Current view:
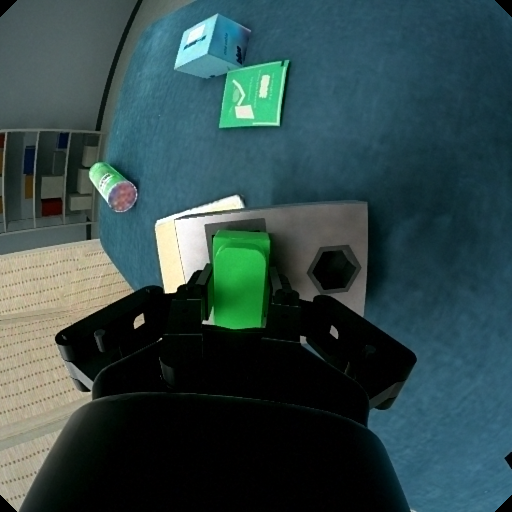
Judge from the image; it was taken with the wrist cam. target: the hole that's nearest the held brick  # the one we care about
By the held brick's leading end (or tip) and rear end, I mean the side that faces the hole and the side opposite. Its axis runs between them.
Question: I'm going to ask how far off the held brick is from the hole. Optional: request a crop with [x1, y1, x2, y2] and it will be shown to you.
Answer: [160, 160, 350, 350]
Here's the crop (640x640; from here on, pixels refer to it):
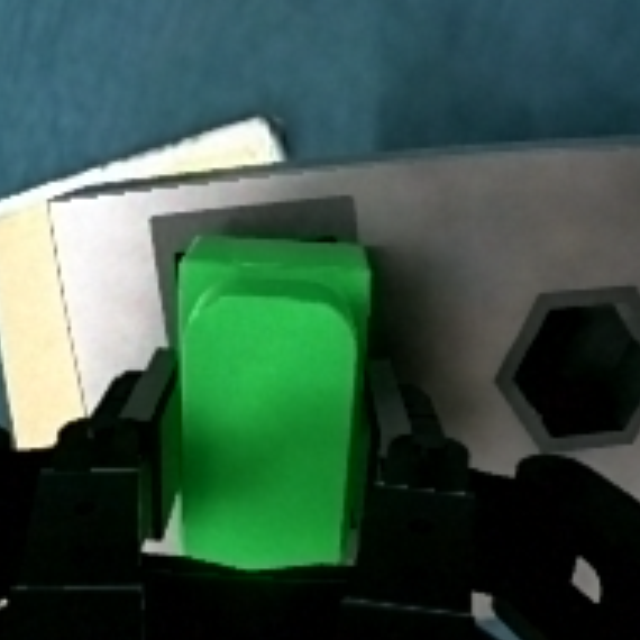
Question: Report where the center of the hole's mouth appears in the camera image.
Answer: [273, 398]
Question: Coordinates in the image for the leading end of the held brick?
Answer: [271, 395]
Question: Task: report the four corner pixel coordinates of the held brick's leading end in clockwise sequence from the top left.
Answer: [196, 235], [362, 244], [339, 534], [192, 526]
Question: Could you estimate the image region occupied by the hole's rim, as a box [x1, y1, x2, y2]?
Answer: [173, 236, 365, 537]
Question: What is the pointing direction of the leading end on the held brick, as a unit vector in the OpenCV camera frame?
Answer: [-0.03, -0.28, 0.96]
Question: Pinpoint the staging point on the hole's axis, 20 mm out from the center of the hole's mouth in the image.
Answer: [261, 437]
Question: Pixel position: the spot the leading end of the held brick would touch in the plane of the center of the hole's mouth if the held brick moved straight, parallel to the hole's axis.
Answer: [273, 390]
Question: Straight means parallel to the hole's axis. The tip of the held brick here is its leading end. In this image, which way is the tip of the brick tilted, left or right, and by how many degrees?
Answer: Left, 4 degrees
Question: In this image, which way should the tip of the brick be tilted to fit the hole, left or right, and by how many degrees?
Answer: Right, 4 degrees
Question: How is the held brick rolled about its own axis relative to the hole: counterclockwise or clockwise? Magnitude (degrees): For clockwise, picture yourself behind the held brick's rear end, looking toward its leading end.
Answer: clockwise, 9°
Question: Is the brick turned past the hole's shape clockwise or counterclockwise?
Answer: clockwise
